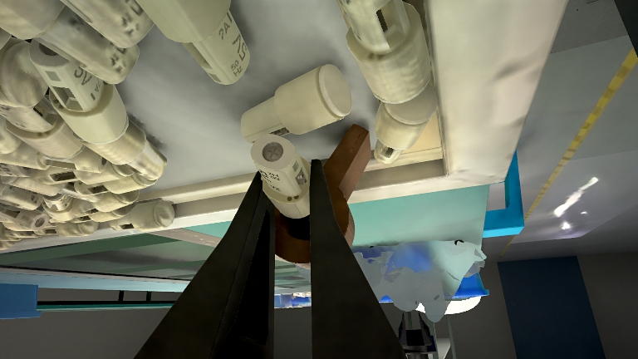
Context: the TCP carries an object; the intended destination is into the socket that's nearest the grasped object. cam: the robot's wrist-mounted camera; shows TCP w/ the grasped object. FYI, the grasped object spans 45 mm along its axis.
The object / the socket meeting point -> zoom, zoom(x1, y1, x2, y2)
zoom(230, 120, 380, 270)
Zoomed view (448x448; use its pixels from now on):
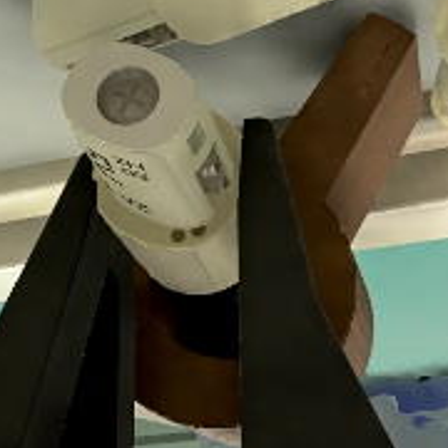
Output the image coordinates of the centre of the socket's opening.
[218, 288]
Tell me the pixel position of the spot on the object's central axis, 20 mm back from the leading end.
[174, 181]
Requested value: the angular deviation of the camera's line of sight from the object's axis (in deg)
21°
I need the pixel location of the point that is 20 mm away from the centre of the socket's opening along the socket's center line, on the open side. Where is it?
[185, 253]
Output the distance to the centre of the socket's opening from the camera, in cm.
16.0 cm
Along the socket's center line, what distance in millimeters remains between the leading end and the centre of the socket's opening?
10.7 mm
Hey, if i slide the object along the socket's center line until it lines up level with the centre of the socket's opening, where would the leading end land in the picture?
[218, 250]
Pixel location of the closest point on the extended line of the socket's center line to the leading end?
[202, 270]
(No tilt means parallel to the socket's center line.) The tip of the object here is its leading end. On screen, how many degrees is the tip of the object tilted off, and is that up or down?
2°, down
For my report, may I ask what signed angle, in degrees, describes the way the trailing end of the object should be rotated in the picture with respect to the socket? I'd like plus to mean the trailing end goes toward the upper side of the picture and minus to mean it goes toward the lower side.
-2°
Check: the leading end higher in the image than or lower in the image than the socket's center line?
Higher
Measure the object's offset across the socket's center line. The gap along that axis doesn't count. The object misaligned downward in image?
No
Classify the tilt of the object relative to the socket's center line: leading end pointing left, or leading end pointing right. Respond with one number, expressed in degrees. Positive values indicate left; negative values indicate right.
4
